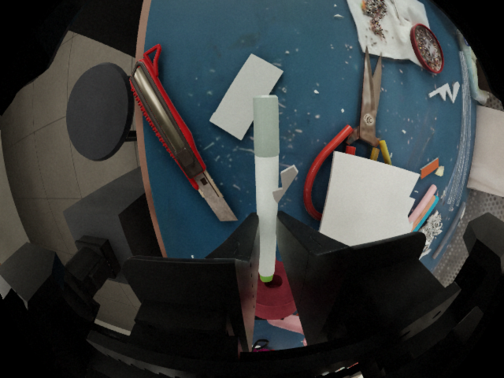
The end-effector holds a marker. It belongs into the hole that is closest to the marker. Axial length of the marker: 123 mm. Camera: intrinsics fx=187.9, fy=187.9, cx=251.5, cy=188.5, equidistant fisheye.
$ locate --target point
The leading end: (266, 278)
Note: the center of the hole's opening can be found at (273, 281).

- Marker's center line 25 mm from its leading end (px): (266, 257)
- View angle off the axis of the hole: 41 degrees
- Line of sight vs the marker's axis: 35 degrees
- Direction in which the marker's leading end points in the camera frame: [0.04, 0.88, 0.47]
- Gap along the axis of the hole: 4.2 mm
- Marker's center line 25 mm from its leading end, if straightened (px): (265, 254)

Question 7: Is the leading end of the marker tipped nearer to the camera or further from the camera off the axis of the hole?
Further

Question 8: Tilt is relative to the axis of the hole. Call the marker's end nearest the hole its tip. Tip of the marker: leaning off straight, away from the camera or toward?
Away

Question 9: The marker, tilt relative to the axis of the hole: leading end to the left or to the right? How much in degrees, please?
1 degree left

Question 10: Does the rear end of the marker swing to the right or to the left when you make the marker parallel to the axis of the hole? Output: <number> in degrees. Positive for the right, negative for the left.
-1
